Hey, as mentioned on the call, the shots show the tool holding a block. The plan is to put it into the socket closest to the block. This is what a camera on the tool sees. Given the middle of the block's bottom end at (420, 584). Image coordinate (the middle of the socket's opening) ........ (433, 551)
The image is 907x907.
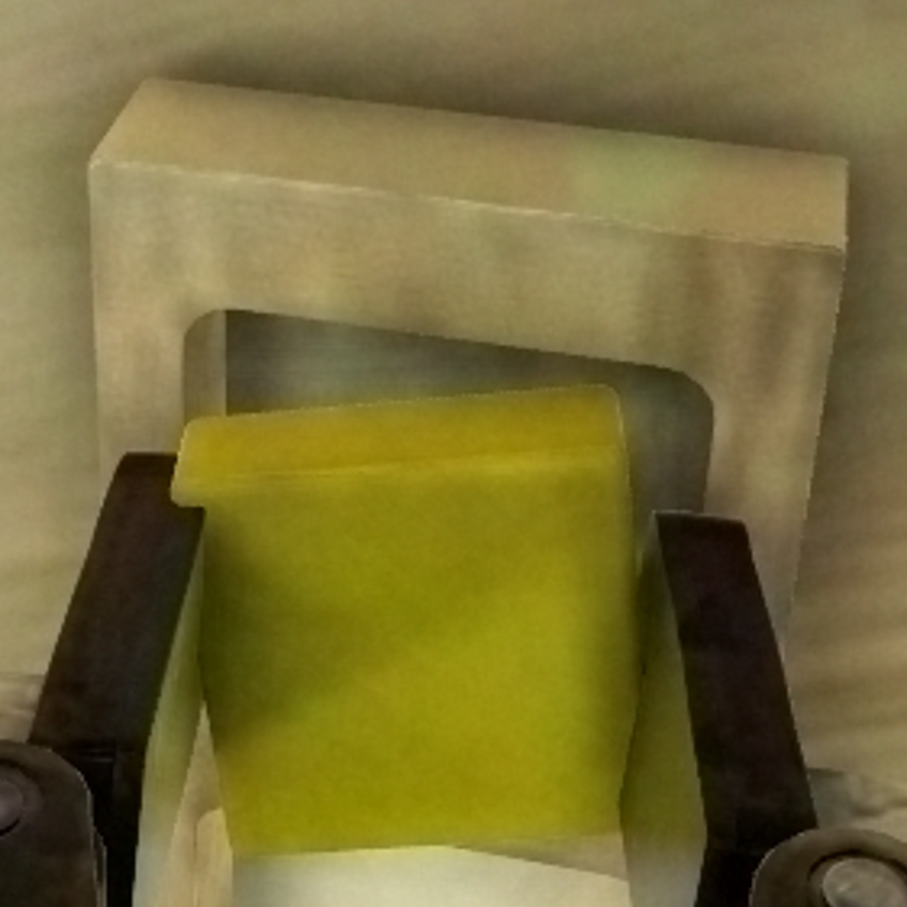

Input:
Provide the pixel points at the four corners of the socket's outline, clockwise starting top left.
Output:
(180, 303), (722, 376), (669, 783), (189, 700)

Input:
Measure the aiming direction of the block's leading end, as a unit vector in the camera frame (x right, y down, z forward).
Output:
[0.06, -0.38, 0.92]

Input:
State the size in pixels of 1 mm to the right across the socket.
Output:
13.0

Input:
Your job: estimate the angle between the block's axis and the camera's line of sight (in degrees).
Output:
31.7

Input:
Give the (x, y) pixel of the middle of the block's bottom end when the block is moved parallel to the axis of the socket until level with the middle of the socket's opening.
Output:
(431, 547)

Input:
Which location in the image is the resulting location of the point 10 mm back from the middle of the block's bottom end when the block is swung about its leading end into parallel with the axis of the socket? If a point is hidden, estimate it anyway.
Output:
(395, 672)

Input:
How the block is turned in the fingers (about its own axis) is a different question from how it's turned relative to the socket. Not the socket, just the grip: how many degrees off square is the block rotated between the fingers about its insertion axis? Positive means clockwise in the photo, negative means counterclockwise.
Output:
-11.5°

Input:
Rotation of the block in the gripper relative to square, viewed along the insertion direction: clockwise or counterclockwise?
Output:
Counterclockwise

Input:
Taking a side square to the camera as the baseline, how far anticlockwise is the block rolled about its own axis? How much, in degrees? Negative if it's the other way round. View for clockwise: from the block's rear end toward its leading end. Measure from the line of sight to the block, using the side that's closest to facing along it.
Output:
7.1

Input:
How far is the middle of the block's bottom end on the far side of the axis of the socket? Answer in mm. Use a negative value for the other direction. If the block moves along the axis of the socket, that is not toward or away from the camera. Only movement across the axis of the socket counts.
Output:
0

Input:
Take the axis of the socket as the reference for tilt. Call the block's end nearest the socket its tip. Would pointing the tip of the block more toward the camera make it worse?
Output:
No

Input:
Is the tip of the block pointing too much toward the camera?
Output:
No

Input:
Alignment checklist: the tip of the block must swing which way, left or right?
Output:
right

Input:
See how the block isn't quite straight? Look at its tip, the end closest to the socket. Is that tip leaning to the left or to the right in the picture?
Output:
Left

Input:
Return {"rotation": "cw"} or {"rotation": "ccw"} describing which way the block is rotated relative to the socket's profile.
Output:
{"rotation": "ccw"}
